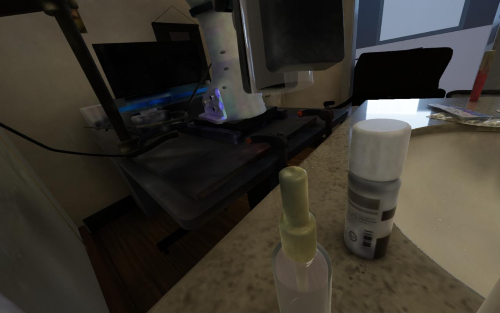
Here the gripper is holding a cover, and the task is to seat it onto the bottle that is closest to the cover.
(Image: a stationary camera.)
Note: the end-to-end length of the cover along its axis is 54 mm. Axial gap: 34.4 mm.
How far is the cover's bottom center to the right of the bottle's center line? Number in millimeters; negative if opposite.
-1.4
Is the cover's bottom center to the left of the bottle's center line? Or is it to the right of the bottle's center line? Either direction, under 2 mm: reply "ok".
ok
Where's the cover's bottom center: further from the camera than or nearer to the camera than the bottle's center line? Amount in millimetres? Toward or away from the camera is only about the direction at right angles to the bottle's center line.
nearer, 0.9 mm
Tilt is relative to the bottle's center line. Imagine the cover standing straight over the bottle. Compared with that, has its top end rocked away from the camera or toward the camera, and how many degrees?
Away from the camera, 16 degrees.
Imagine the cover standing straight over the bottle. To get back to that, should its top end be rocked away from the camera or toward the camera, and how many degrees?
Toward the camera, 16 degrees.
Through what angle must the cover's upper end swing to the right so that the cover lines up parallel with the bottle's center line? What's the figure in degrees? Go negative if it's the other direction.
1
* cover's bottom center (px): [281, 89]
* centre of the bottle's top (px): [292, 172]
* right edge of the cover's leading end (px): [313, 84]
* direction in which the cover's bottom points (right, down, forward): [0.13, 0.98, 0.16]
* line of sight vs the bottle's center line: 59 degrees
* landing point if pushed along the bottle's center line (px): [289, 173]
